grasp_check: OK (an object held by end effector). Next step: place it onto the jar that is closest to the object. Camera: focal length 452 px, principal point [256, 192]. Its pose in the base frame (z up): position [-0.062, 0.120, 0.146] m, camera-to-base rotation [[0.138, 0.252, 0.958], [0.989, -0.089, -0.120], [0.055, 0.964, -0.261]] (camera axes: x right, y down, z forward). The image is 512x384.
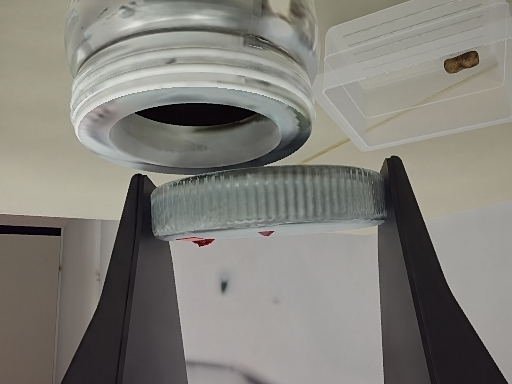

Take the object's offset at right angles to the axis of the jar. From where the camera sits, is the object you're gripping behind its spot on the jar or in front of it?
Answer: Behind

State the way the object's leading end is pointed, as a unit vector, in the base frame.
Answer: [-0.13, 0.00, -0.99]

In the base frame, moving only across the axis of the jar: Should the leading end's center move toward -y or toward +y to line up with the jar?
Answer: -y

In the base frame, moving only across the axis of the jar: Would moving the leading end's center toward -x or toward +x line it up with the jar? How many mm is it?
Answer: 20.1 mm -x

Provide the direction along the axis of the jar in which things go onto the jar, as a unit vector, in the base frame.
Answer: [0.00, 0.00, -1.00]

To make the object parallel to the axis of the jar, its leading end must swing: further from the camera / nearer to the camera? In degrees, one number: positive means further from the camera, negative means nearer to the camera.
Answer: 7

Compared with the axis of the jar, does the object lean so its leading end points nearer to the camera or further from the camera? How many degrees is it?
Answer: 7° nearer

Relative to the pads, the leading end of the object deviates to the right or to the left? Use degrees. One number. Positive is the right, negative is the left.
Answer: -1

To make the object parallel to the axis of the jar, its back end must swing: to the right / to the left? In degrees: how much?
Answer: 1° left

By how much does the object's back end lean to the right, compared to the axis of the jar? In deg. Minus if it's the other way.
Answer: 1

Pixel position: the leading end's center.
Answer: [266, 187]

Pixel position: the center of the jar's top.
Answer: [197, 141]

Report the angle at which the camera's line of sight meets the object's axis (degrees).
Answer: 82

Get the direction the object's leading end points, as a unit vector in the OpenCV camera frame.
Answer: [-0.07, -0.99, 0.14]

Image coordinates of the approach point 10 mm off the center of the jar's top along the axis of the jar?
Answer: [198, 190]

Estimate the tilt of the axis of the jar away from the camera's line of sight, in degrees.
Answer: 68

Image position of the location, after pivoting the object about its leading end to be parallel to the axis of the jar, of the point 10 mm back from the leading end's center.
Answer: [269, 229]

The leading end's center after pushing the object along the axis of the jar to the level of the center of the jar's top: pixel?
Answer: [265, 167]
